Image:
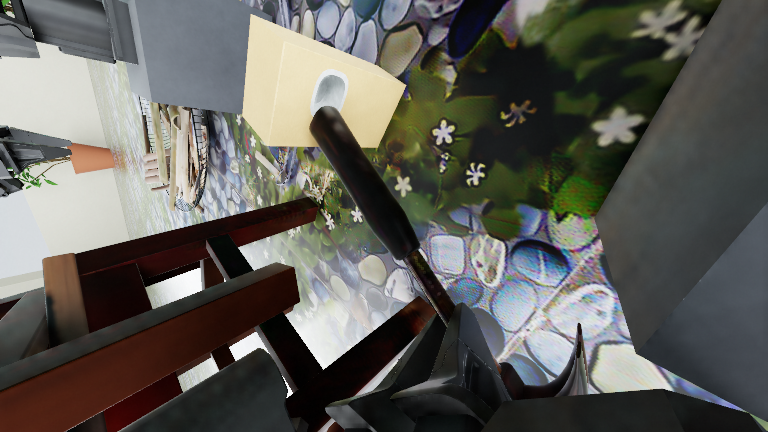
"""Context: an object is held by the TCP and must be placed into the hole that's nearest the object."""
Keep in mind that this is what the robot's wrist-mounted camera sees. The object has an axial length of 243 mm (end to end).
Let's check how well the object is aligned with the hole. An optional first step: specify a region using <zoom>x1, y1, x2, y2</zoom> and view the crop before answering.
<zoom>270, 10, 480, 220</zoom>
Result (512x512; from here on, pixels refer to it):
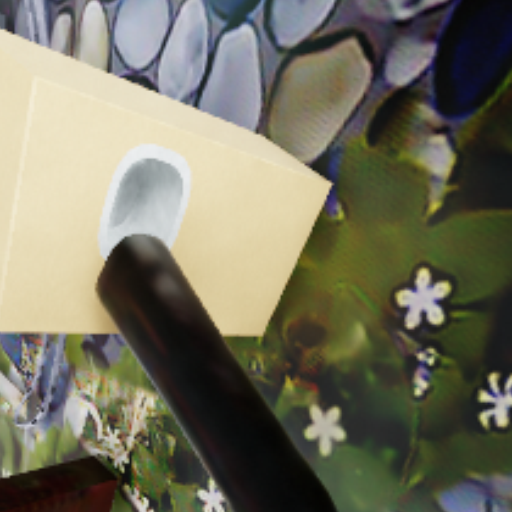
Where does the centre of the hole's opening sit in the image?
[145, 212]
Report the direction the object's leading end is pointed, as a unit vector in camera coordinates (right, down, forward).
[-0.52, -0.81, 0.27]
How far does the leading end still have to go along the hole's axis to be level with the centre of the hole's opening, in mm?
3.3 mm
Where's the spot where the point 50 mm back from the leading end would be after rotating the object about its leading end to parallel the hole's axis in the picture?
[220, 354]
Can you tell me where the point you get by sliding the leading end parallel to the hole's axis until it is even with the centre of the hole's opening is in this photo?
[123, 262]
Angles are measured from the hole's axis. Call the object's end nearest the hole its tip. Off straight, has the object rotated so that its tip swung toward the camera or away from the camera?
Toward the camera
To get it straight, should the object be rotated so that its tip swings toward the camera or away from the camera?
Away from the camera
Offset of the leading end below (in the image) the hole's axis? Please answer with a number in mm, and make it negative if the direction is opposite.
16.8
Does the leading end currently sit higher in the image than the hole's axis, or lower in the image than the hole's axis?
lower
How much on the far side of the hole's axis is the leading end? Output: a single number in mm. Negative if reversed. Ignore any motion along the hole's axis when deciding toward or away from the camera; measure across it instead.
5.0
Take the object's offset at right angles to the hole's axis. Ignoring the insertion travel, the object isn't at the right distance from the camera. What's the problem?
It's too far from the camera.
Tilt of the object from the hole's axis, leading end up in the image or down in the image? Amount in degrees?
up, 12 degrees
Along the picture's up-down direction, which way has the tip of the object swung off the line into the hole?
Upward
